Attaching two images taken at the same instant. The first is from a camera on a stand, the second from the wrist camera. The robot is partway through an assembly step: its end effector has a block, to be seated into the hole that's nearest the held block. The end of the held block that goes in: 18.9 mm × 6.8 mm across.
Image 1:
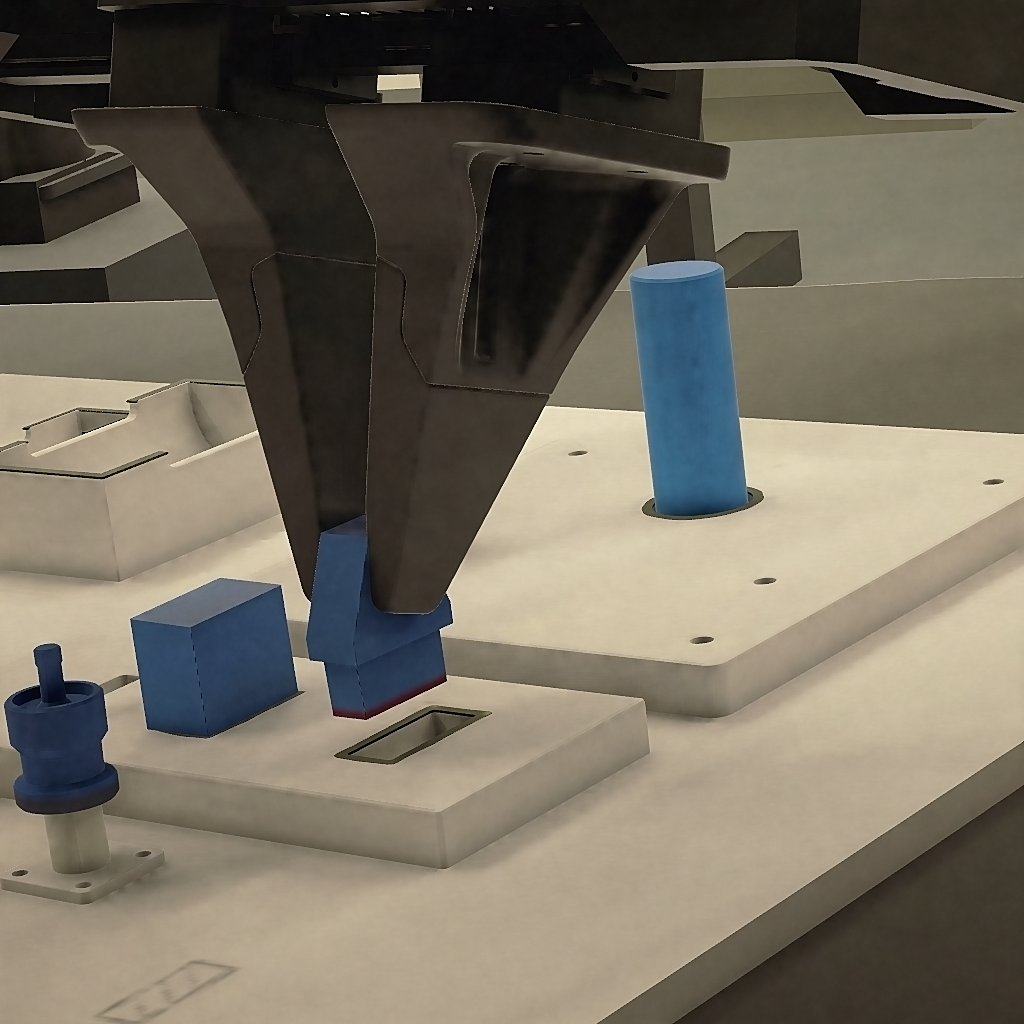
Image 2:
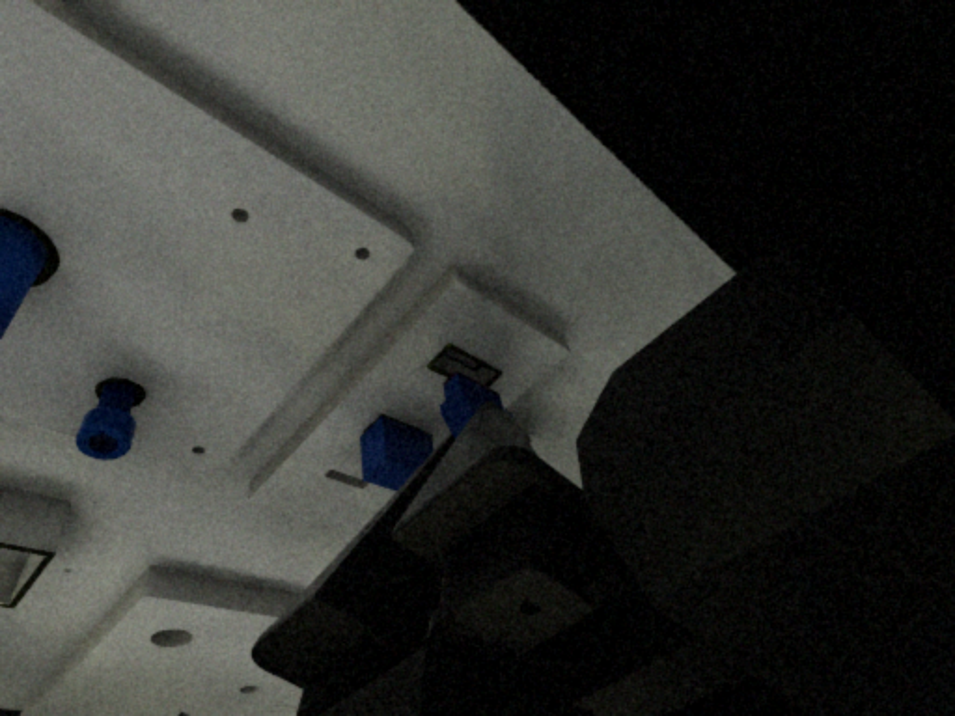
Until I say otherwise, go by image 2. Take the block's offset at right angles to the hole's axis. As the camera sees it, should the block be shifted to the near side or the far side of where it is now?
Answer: the near side
